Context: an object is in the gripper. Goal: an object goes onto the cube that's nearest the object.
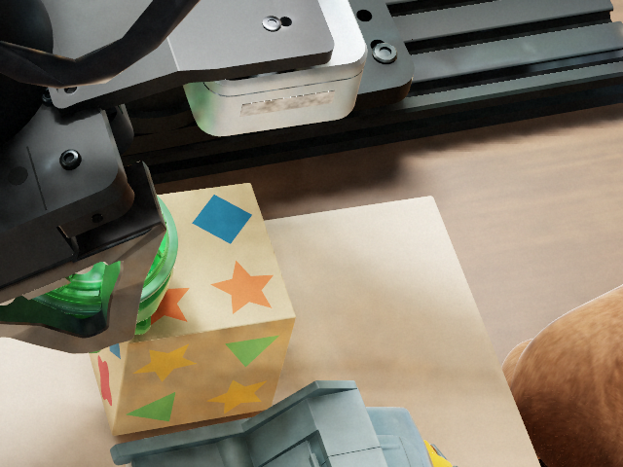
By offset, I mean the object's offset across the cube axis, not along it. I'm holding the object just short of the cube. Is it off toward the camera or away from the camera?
It's off toward the camera.

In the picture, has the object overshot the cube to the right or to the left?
It has overshot to the left.

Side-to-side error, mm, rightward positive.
-30 mm

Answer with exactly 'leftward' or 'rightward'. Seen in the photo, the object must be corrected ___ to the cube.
rightward
